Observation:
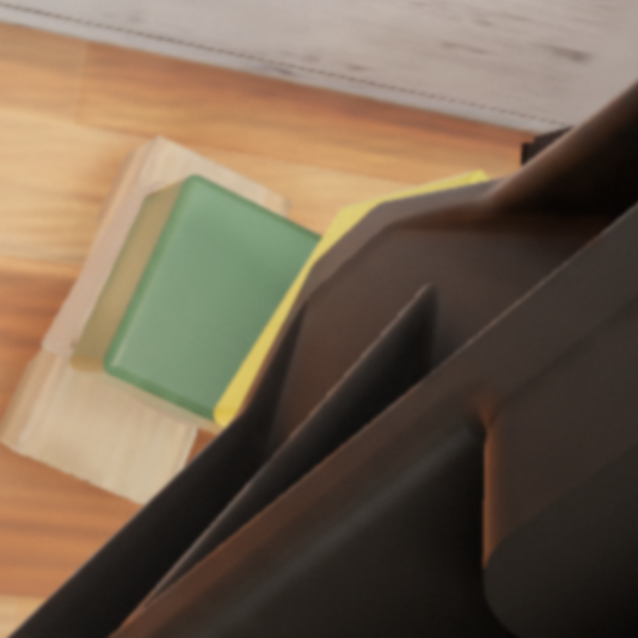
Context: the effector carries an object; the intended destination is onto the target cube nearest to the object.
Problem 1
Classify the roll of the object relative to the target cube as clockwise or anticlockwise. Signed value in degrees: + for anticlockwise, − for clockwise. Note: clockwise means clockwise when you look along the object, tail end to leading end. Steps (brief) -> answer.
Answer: Across its leading end, its midline runs from (306, 493) to (431, 275)
Matched to the target cube, that would run from (327, 506) to (412, 262)
So it's rolled about 12° clockwise
Final answer: -12

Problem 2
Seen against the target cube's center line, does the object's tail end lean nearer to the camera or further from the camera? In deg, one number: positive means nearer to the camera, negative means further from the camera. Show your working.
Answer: Leading end at (371, 379)
10 mm back along its center line: (415, 378)
If it were straight, that would be at (407, 382)
The difference has a component of 8.4 px further from the camera
At about 8.56 px/mm, that's 8.4 / 8.56 = 1.0 mm
Its tail end leans asin(1.0 / 10) = 6° that way, so its leading end points nearer to the camera
Final answer: -6

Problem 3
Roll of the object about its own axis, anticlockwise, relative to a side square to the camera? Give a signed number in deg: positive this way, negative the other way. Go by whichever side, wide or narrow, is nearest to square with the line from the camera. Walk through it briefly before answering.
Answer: Across its leading end, its midline runs from (306, 493) to (431, 275)
Square to the camera, that would run from (375, 515) to (368, 250)
So it's rolled about 35° clockwise
Final answer: -35

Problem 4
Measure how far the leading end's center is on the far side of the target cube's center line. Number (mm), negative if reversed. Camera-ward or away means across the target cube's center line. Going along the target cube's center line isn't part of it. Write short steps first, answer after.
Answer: Leading end at (371, 379), target cube at (239, 310)
Gap along the axis ≈ 34.1 mm
Pushed straight on, it lands at (277, 370)
Its miss has a component of 41.0 px further from the camera
Scale that way ≈ 6.91 px/mm
Offset = 41.0 / 6.91 = 5.9 mm
Final answer: 5.9

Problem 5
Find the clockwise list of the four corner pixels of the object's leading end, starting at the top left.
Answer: (342, 201), (517, 345), (402, 566), (207, 417)

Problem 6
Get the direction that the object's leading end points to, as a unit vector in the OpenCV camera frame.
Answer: [-0.42, 0.25, 0.87]
